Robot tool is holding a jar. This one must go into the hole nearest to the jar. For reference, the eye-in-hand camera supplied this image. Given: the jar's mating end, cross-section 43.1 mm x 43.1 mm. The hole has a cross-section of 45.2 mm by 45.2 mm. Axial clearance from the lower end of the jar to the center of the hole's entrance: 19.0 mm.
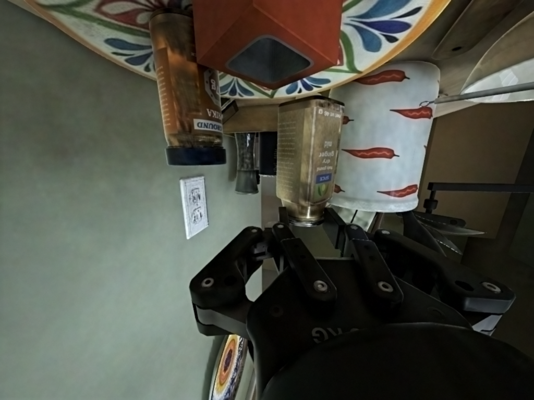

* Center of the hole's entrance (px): [268, 65]
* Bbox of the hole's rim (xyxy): [224, 33, 314, 84]
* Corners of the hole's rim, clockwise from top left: [224, 66], [265, 33], [314, 64], [270, 84]
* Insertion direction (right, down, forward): [0.00, -0.97, -0.24]
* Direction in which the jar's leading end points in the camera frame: [0.01, -0.95, -0.30]
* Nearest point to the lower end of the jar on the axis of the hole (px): [268, 95]
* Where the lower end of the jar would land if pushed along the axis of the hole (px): [312, 77]
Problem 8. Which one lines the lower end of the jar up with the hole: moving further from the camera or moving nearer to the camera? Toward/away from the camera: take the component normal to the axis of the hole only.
Nearer
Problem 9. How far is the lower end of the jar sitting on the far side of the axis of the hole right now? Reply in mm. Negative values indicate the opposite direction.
+23.3
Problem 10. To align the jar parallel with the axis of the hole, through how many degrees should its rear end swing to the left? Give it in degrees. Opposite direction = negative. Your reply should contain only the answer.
-1
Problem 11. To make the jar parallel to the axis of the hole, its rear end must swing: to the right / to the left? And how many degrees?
Right, 1°
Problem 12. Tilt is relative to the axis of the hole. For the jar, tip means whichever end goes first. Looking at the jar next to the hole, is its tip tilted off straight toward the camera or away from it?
Its tip is tilted off toward the camera.
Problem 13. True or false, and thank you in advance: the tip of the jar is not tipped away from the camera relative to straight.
True
